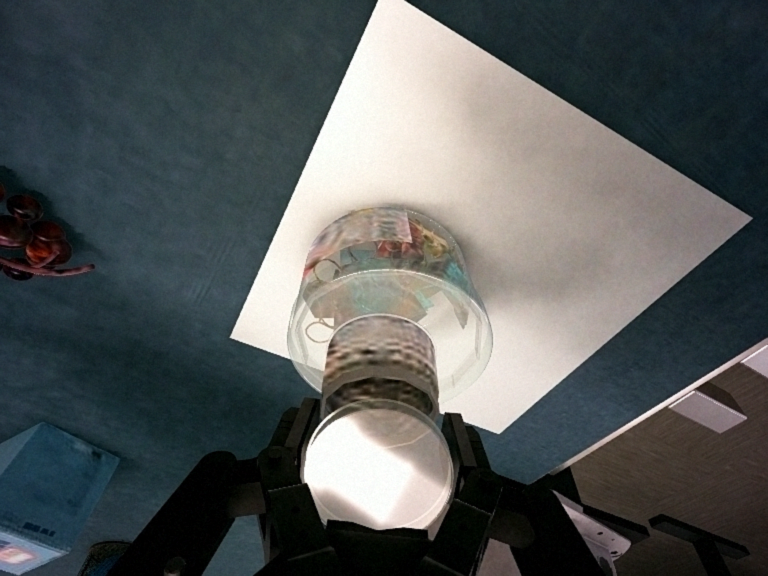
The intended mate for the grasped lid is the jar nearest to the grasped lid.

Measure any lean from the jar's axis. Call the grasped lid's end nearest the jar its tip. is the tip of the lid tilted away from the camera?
yes
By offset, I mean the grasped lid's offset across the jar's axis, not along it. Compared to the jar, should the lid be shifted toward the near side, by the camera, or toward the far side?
Toward the near side, 2.7 mm.
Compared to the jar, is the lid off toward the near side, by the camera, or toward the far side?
Toward the far side, 2.7 mm.
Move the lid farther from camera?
No
